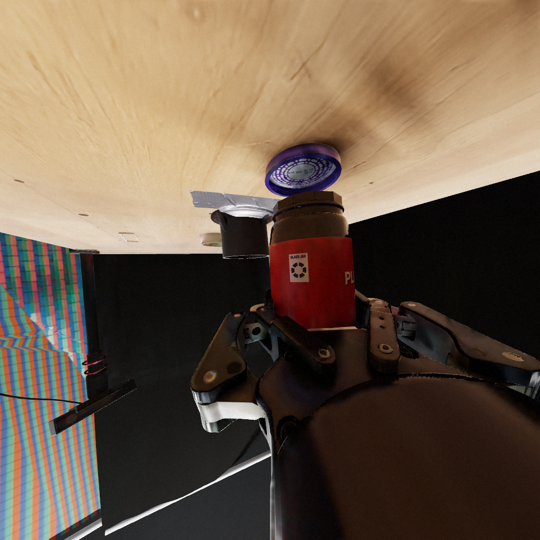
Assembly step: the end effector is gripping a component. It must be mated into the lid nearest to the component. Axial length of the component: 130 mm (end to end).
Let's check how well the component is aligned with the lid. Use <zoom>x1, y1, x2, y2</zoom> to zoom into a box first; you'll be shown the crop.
<zoom>210, 140, 470, 400</zoom>
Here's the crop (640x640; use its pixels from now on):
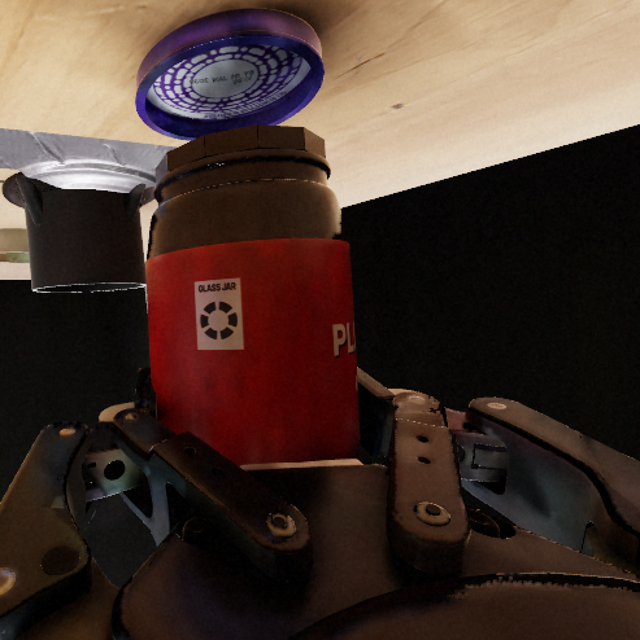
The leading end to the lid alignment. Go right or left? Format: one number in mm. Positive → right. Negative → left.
-2.7
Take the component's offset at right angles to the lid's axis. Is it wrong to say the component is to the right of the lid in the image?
No
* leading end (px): [236, 161]
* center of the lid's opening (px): [225, 100]
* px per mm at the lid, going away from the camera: 1.4
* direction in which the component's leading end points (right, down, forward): [-0.06, -1.00, -0.02]
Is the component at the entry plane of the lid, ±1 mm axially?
no
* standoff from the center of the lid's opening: 22.9 mm
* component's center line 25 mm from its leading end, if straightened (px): [239, 229]
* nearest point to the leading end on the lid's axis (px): [228, 162]
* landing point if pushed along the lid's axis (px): [232, 99]
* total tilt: 0 deg
